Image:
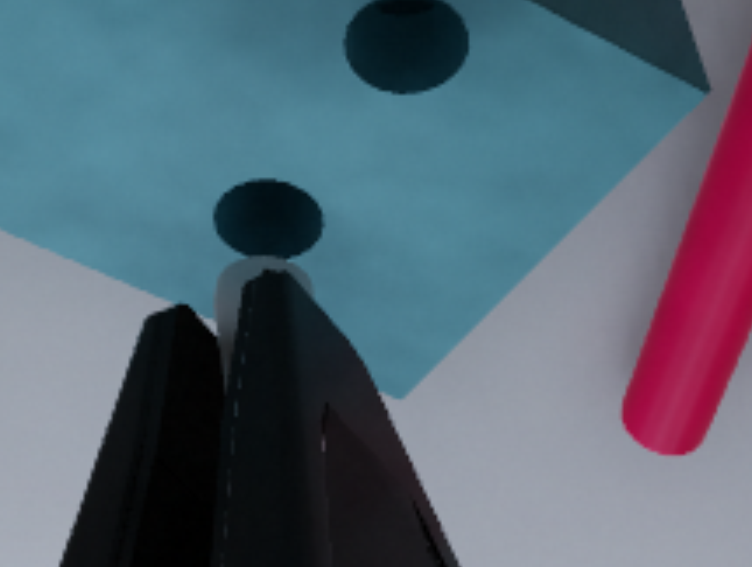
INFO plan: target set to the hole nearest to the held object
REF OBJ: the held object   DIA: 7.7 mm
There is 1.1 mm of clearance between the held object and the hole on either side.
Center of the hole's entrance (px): [268, 221]
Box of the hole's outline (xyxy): [213, 179, 323, 260]
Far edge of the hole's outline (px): [265, 260]
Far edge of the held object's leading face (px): [261, 322]
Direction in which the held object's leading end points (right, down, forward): [0.07, -0.63, 0.77]
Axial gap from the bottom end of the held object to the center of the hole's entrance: 13 mm
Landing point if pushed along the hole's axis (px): [274, 180]

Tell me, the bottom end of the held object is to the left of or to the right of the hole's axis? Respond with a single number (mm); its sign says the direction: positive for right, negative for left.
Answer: 0

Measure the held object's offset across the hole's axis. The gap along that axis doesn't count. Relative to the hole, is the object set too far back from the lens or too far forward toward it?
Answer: Too far forward toward the lens, 5 mm.

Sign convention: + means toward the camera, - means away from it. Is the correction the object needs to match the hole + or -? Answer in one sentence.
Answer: The correction is -.
